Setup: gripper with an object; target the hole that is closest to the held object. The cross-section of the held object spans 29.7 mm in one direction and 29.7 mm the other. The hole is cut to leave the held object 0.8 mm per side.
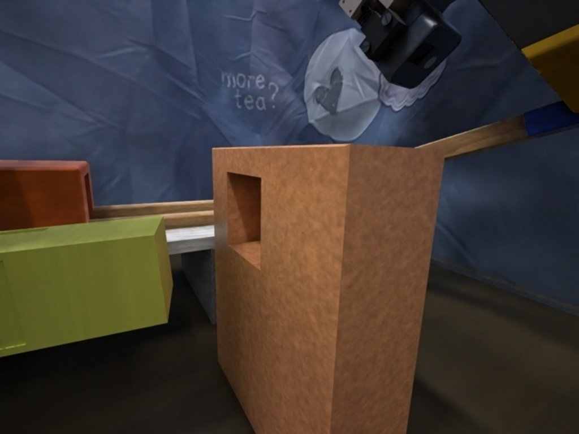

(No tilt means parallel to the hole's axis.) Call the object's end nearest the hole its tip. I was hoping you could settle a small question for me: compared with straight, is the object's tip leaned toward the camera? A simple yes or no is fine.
Yes

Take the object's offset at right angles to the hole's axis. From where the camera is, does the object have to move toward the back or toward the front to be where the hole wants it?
front

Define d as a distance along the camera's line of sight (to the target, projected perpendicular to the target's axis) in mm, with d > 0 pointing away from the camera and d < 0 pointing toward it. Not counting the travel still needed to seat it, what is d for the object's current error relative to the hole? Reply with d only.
12.9

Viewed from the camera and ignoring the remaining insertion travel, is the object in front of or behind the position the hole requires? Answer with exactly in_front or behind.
behind

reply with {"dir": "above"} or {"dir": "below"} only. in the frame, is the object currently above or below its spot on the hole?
{"dir": "below"}

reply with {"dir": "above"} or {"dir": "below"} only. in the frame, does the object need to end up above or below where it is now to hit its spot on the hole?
{"dir": "above"}

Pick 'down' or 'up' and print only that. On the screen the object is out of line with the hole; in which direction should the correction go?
up
